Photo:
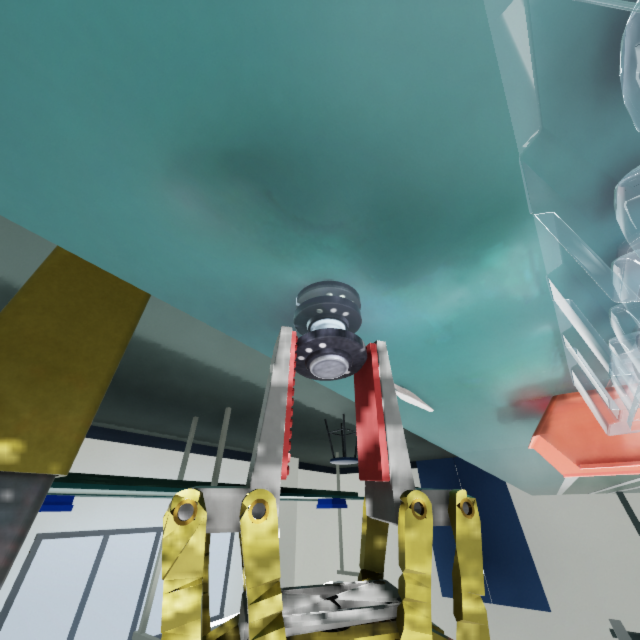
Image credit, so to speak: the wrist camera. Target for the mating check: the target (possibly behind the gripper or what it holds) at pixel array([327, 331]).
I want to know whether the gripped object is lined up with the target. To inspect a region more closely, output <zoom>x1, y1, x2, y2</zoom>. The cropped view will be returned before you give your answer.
<zoom>250, 300, 370, 420</zoom>
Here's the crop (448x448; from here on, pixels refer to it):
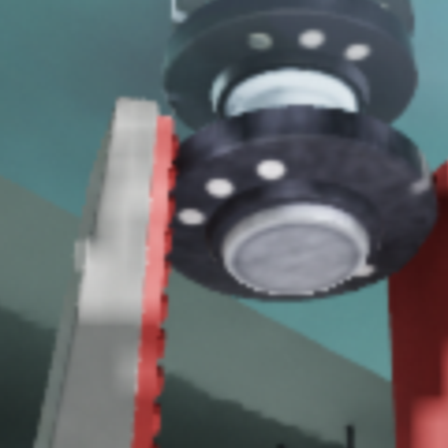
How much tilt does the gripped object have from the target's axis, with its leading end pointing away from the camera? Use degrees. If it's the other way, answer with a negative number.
+7.8
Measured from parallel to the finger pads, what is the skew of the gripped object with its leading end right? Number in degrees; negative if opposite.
+0.9
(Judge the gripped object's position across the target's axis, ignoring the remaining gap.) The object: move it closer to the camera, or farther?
Farther
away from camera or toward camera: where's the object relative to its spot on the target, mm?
toward camera, 2.9 mm
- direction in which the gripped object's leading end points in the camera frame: [-0.03, -0.73, 0.68]
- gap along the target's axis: 13.6 mm
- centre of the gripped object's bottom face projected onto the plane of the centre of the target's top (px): [289, 107]
